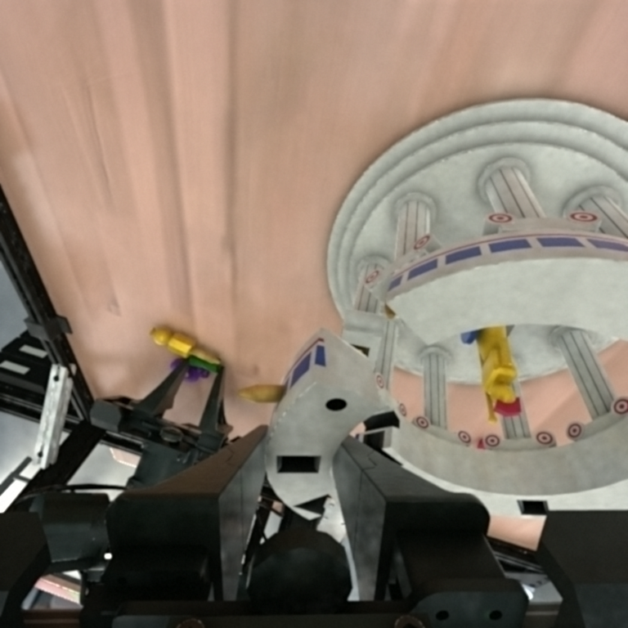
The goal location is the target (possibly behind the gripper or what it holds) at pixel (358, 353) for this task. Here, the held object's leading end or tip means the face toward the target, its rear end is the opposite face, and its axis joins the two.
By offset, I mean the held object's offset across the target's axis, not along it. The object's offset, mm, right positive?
-14.3 mm

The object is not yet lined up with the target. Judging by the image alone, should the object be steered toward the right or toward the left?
Toward the right

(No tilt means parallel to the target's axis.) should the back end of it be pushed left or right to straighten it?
left

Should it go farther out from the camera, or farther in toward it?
Farther in toward the camera, 2.2 mm.

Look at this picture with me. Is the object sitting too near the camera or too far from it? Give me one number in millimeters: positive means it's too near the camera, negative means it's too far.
-2.2 mm
